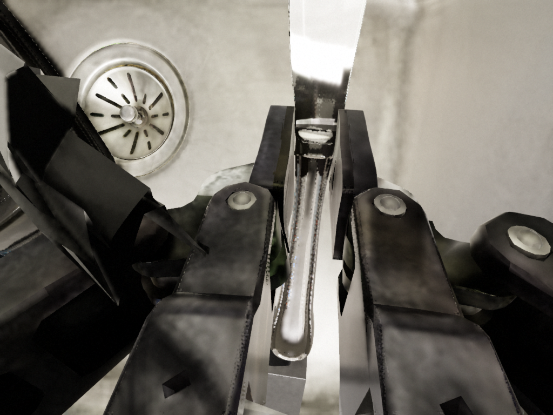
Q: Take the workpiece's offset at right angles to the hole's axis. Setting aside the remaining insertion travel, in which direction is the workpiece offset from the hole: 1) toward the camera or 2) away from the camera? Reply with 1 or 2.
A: 1
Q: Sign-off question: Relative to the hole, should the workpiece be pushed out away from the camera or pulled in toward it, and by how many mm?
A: Out away from the camera, 11 mm
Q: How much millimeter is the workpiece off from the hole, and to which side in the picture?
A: 10 mm to the right
